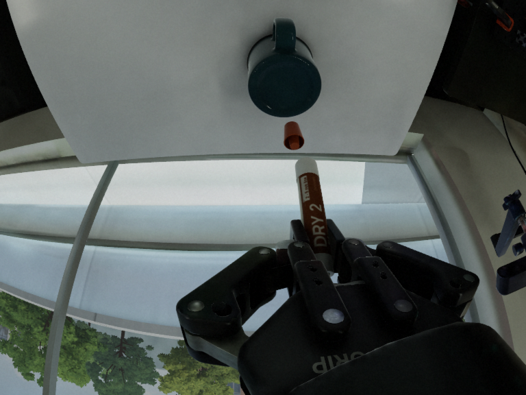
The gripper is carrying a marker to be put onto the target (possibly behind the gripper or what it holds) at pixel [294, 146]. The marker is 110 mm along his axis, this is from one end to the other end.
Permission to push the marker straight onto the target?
Not yet. Move the marker 6 mm to the left and 4 mm away from the viewer. Then push it straight on.
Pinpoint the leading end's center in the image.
(305, 164)
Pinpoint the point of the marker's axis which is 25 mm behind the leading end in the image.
(309, 188)
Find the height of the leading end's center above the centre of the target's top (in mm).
29 mm
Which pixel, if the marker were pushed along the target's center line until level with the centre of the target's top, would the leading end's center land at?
(301, 141)
